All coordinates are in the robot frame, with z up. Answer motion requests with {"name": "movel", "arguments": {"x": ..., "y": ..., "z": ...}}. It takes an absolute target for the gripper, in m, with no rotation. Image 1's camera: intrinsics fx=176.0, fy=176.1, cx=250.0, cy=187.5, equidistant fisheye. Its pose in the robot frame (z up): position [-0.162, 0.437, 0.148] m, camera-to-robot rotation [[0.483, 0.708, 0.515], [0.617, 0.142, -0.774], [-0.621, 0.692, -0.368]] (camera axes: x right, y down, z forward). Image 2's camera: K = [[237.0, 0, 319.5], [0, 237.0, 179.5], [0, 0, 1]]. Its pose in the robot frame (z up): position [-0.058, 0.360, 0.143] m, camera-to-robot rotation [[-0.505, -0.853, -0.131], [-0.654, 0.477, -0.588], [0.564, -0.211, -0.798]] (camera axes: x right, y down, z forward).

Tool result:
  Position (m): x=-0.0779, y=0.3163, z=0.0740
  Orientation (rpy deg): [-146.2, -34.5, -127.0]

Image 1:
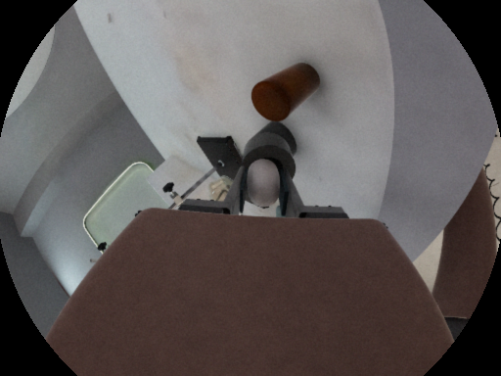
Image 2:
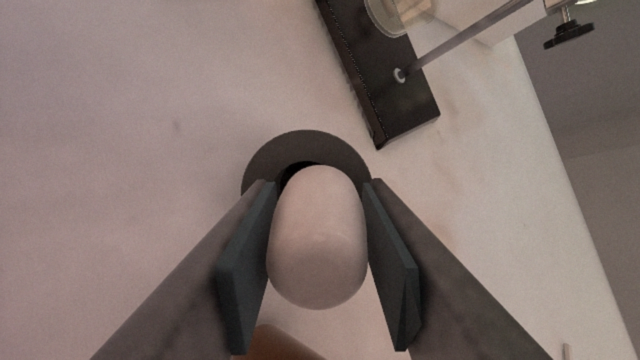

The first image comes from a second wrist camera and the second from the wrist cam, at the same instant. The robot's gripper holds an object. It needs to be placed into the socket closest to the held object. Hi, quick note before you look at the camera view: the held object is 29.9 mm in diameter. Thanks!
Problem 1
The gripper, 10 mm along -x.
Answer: {"name": "movel", "arguments": {"x": -0.0879, "y": 0.3163, "z": 0.0740}}
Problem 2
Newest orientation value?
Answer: [-146.2, -34.5, -127.0]
